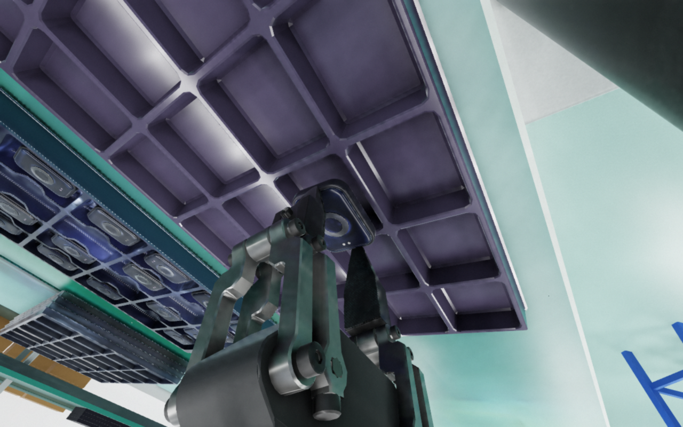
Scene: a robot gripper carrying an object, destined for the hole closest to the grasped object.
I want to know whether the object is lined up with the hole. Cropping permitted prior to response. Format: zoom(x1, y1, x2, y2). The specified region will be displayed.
zoom(200, 70, 450, 320)
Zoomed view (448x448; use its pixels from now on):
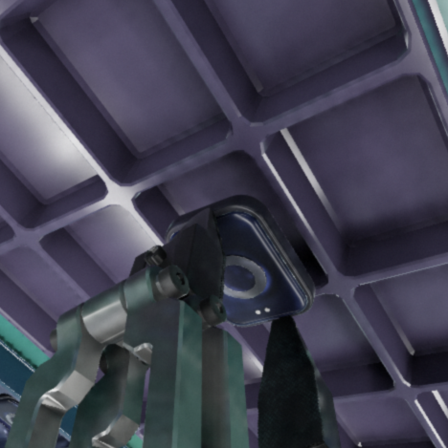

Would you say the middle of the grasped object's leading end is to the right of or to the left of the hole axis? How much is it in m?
0.007 m right

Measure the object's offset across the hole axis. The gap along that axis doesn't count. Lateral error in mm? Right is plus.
7 mm

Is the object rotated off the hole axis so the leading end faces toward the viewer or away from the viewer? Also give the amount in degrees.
1° away

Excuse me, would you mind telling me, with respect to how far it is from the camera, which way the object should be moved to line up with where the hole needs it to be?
Farther from the camera

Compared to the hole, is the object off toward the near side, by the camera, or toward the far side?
Toward the near side, 10 mm.
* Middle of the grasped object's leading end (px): (244, 258)
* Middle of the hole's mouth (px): (230, 241)
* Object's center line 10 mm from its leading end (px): (238, 277)
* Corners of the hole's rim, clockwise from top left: (126, 198), (245, 145), (332, 284), (220, 313)
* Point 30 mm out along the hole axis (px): (208, 294)
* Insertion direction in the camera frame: [0.23, -0.65, 0.73]
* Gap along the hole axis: 0.017 m
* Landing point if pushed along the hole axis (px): (255, 229)
